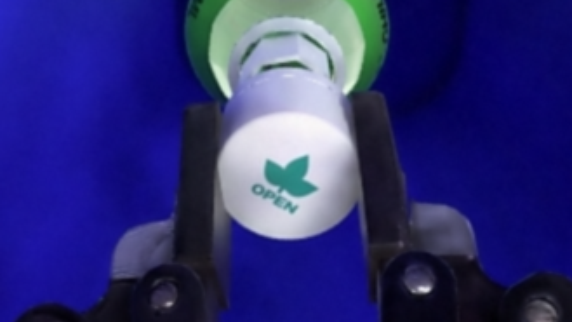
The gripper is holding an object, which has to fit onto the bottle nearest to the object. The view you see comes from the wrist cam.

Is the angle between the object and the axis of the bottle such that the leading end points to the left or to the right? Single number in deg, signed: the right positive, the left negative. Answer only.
0
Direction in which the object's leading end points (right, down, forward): [0.03, -0.43, 0.90]
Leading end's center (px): (288,128)
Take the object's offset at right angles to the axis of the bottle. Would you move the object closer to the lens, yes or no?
No
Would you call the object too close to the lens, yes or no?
Yes
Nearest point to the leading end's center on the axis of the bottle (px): (286,136)
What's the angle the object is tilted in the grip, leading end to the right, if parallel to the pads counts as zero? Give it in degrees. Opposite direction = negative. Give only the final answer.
0
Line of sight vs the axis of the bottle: 23°
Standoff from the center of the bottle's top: 20.2 mm
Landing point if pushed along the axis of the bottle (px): (288,93)
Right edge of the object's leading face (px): (355,128)
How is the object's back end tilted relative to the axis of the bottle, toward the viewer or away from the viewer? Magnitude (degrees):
4° away
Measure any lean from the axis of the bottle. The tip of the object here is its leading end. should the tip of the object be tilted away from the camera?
yes
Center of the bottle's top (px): (286,100)
